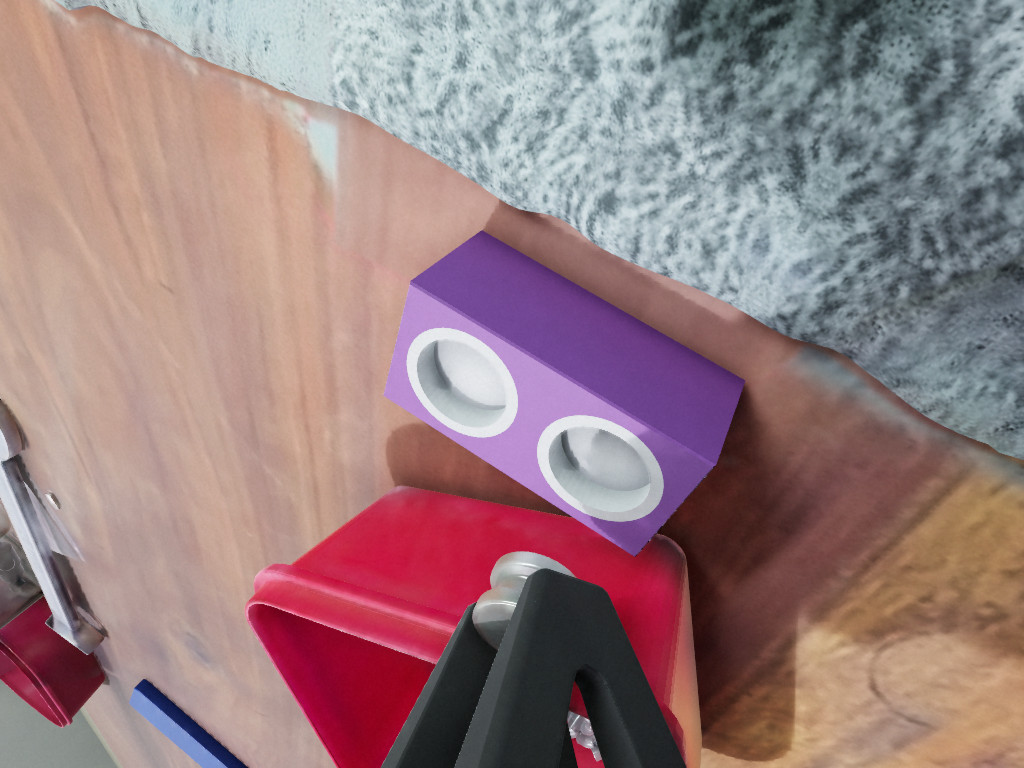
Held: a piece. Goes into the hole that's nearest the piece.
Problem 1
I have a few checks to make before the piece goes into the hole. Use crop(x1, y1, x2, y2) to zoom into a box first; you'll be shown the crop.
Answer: crop(450, 320, 750, 620)
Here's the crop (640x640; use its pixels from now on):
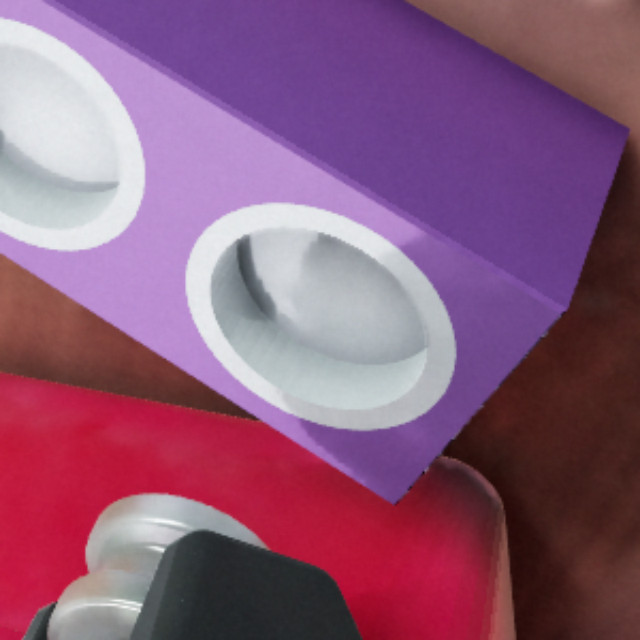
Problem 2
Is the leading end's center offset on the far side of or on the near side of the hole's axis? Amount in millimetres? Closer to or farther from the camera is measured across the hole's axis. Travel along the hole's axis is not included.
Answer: Far side, 9.1 mm
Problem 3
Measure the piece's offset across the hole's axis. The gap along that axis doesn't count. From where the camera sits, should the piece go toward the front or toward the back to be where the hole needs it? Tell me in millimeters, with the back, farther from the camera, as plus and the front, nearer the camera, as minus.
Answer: -9.1 mm
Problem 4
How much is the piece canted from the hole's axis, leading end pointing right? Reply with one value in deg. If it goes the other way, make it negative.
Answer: -6
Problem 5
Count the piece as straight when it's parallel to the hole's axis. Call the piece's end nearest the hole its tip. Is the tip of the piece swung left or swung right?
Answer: It's swung left.
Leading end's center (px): (191, 561)
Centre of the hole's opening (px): (314, 321)
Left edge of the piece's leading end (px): (99, 515)
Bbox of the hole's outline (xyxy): [209, 227, 426, 409]
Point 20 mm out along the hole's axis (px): (226, 477)
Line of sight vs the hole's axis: 46°
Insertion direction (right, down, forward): [0.45, -0.52, 0.72]
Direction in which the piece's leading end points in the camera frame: [0.36, -0.57, 0.74]
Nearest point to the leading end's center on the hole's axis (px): (214, 498)
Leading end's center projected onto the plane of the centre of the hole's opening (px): (289, 384)
